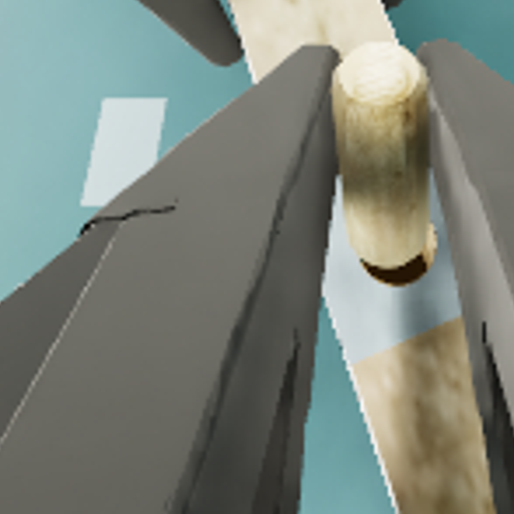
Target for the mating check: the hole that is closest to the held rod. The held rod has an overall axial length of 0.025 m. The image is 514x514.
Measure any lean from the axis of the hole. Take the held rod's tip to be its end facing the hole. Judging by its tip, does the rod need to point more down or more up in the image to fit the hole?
up

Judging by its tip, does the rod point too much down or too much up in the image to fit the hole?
down

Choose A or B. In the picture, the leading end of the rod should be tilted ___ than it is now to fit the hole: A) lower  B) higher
B

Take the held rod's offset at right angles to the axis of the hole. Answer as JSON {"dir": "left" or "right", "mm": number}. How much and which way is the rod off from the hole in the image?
{"dir": "left", "mm": 0.8}
